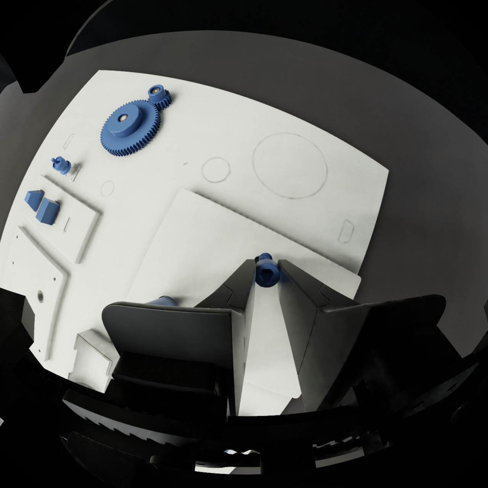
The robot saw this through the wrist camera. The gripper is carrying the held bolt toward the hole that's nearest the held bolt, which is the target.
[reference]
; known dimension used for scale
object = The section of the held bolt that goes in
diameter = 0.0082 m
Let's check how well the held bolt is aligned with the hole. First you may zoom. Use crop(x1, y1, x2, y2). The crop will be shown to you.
crop(220, 210, 320, 310)
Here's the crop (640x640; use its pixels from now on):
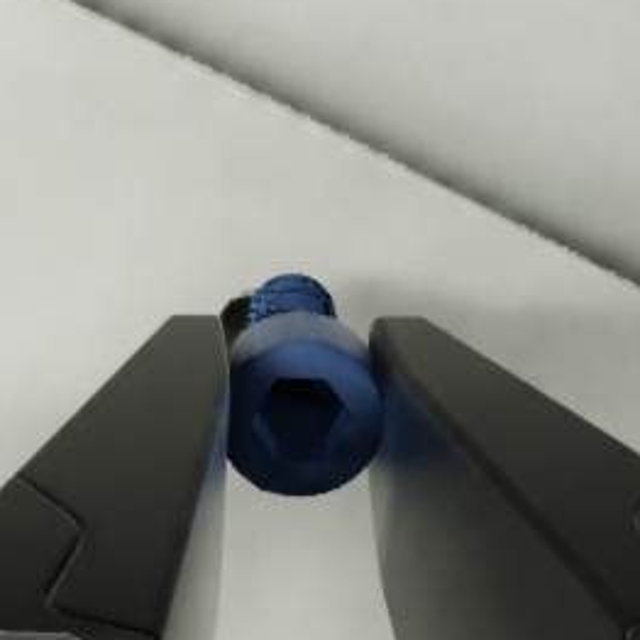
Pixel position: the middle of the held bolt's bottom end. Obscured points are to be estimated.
(291, 313)
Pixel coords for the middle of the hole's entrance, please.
(261, 331)
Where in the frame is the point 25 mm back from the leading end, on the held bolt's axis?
(299, 406)
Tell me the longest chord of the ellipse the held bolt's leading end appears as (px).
87 px
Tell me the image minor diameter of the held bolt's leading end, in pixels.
83 px
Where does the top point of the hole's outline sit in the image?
(261, 288)
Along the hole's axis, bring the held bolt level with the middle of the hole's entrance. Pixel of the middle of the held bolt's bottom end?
(275, 319)
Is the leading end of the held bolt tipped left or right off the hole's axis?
right
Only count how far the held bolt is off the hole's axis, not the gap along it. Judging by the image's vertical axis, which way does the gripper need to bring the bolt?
Down
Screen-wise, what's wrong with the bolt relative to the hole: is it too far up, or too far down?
It's too far up on the screen.
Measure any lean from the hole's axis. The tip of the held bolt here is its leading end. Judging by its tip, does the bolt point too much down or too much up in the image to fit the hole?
up
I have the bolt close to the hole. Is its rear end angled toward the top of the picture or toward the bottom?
Bottom
